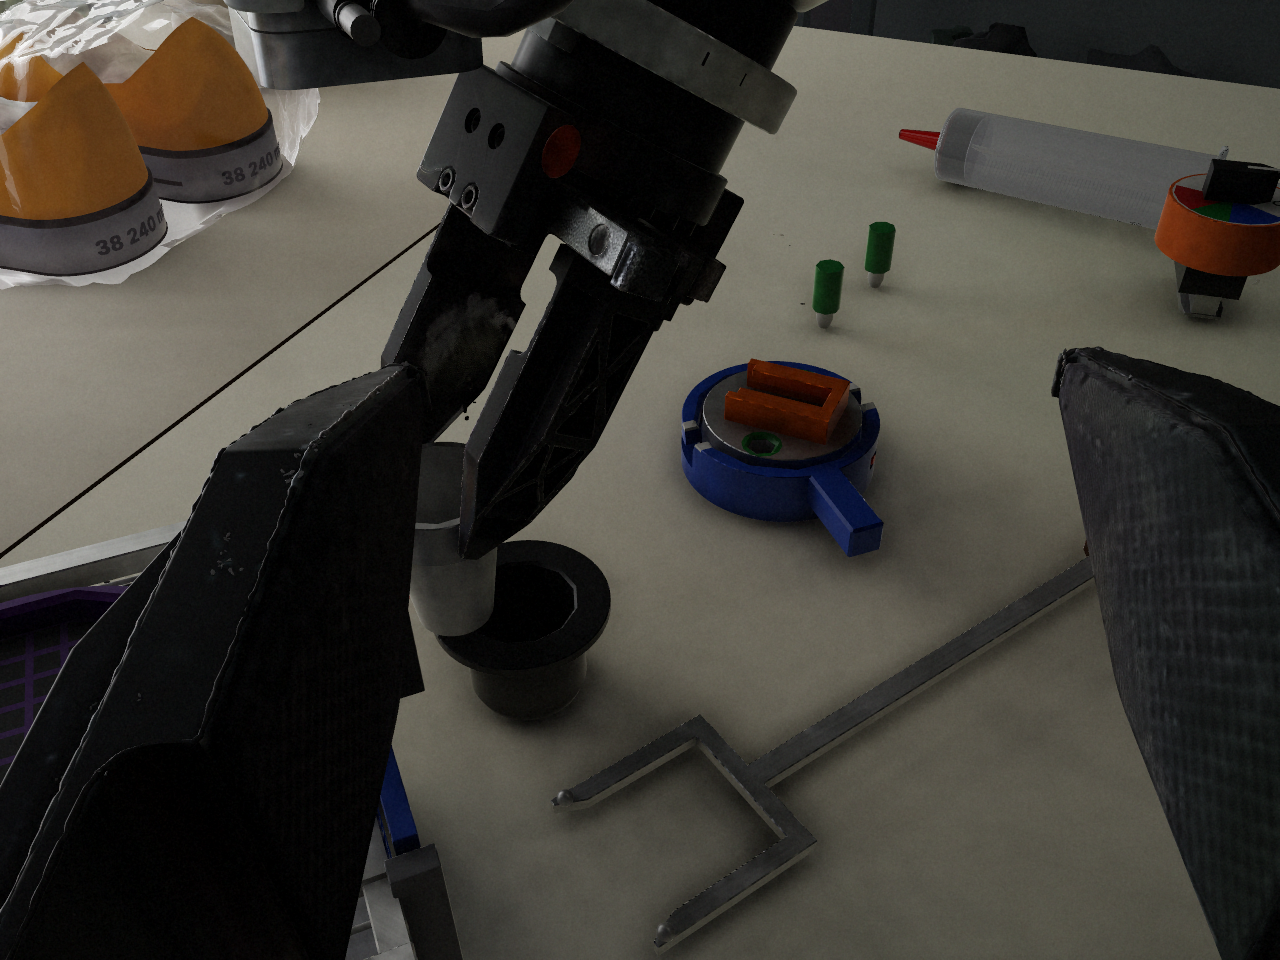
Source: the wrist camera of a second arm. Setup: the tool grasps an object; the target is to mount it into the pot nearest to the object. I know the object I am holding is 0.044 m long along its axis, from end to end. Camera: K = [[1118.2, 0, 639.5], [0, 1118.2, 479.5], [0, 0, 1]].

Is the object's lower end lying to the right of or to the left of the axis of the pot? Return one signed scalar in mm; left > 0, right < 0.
17.5
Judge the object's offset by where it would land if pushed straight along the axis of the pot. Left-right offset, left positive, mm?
17.5 mm
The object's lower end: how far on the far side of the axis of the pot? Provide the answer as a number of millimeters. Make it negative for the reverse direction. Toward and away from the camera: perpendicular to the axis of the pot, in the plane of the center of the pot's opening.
-6.3
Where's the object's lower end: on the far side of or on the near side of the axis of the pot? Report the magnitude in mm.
Near side, 6.3 mm
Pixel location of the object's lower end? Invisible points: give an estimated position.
(456, 608)
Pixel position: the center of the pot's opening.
(520, 600)
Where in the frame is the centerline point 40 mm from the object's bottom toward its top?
(437, 495)
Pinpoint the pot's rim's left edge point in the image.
(465, 609)
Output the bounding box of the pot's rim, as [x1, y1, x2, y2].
[465, 562, 575, 641]
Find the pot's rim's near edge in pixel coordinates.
(527, 640)
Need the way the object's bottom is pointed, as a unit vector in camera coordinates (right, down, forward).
[0.00, 0.76, 0.65]
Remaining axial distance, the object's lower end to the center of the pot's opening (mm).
7.0 mm
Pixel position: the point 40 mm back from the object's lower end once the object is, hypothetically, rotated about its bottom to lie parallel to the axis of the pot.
(436, 494)
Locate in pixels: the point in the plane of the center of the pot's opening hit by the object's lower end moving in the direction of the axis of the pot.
(459, 626)
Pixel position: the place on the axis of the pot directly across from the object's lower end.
(518, 582)
